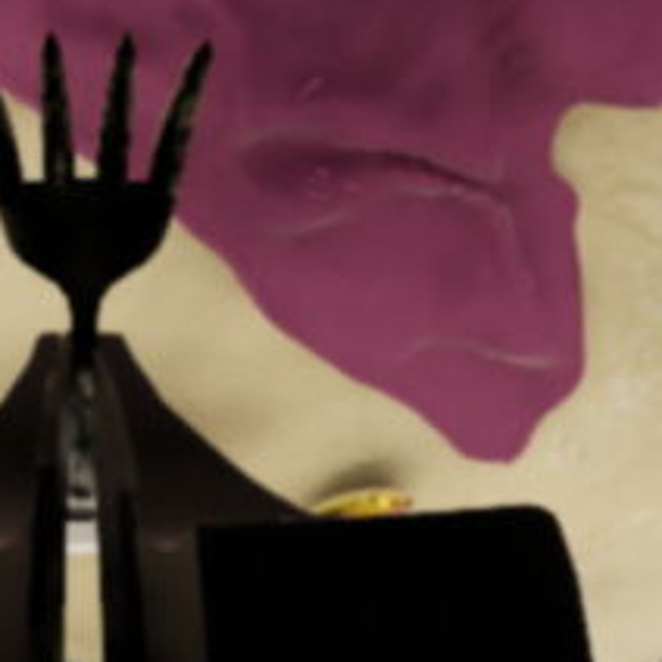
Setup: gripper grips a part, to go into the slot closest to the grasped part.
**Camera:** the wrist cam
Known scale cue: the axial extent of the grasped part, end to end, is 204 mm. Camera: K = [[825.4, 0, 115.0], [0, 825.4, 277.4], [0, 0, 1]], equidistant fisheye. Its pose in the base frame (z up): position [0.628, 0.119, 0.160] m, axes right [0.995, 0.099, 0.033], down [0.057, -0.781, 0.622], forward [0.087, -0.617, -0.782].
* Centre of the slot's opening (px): (77, 514)
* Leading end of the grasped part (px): (82, 499)
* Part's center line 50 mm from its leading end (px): (83, 459)
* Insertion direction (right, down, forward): [-0.05, 0.40, 0.92]
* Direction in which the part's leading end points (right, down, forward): [-0.04, 0.46, 0.89]
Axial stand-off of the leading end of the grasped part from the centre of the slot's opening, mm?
Hard to tell when looking along the axis: about 0 to 10 mm. A side view would settle it.
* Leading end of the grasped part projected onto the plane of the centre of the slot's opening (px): (82, 499)
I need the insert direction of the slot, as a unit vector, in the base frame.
[0.06, -0.88, -0.47]
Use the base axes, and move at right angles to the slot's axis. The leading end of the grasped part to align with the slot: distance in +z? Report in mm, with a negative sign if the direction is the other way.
4
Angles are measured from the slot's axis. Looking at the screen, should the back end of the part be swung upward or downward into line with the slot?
downward
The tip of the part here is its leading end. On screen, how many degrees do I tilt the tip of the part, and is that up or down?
3.5°, up
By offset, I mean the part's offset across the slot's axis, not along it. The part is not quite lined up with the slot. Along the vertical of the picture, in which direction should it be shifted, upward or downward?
Downward
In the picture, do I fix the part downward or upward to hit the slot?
Fix it downward in the picture.
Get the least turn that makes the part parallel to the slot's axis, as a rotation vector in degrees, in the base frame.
[3, 0, 0]
